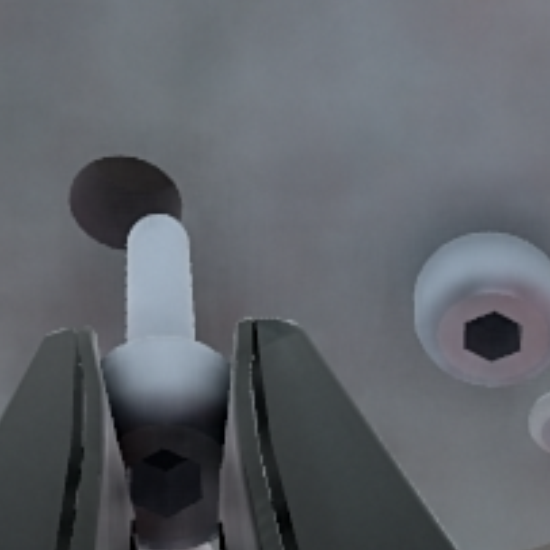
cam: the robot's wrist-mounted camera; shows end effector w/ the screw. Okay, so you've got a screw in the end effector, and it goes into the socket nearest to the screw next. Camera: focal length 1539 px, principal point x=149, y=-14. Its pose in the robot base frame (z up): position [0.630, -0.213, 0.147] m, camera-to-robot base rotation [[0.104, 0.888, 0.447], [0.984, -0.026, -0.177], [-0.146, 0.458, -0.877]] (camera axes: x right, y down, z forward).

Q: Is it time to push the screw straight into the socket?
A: Not yet. Swing the screw's tail end 6.8 degrees left and 10.5 degrees to the far side, pivoting on its leading end. Shift the screw 0.33 cm left and 0.39 cm to the far side. Then guide it straight in.

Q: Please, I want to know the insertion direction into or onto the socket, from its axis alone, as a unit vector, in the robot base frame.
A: [0.00, 0.00, -1.00]

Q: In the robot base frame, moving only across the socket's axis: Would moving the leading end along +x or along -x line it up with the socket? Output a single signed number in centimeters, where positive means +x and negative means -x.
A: +0.27

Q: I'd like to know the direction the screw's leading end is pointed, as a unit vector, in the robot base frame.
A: [0.14, -0.17, -0.98]

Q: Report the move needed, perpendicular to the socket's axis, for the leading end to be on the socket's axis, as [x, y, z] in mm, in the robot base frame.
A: [2.7, -4.3, 0.0]
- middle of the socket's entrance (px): x=125, y=204
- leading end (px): x=157, y=238
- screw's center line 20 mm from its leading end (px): x=162, y=378
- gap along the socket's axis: 0.85 cm
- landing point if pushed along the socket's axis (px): x=171, y=178
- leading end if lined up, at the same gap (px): x=108, y=264
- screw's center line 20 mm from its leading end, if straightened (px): x=117, y=412
